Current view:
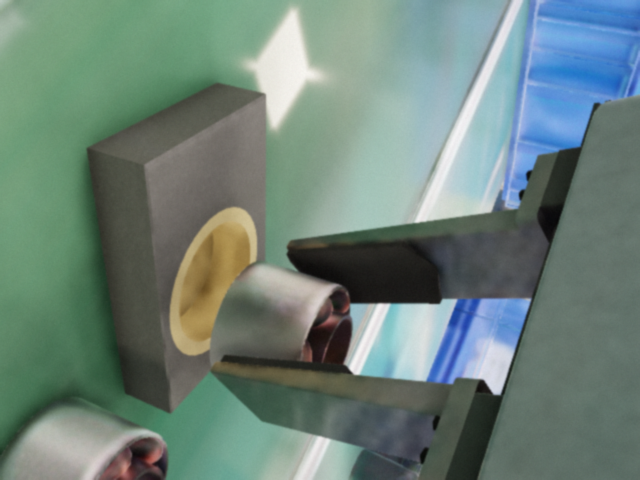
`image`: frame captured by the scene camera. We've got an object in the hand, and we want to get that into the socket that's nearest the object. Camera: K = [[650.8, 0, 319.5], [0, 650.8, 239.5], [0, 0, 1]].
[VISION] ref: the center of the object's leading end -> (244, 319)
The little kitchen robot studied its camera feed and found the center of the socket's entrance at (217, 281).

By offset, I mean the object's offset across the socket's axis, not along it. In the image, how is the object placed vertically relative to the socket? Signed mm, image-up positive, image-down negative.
-10 mm
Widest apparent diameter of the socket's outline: 127 px
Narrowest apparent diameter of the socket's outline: 59 px
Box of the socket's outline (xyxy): [179, 220, 250, 341]
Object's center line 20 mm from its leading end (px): (292, 337)
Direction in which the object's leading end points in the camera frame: [-0.90, -0.26, 0.35]
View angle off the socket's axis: 62°
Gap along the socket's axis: 14 mm
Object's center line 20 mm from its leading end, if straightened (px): (292, 337)
